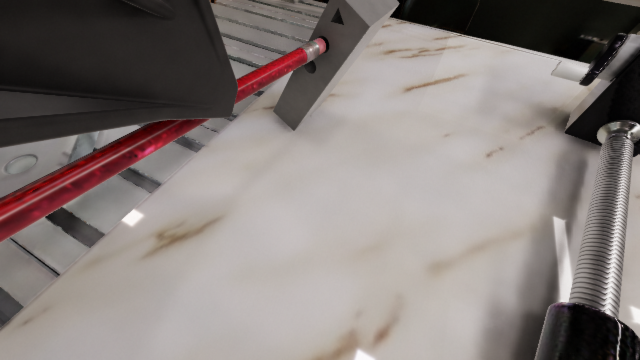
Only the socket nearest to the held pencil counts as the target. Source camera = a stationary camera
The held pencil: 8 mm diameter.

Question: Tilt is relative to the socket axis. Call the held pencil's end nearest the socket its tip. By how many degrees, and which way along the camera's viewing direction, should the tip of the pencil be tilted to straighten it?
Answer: 2° toward the camera
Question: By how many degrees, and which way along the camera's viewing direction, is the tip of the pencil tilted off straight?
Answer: 2° away from the camera
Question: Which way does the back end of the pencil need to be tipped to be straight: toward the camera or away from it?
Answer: The back end needs to be tipped away from the camera.
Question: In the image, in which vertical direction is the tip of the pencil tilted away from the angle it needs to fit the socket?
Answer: Down
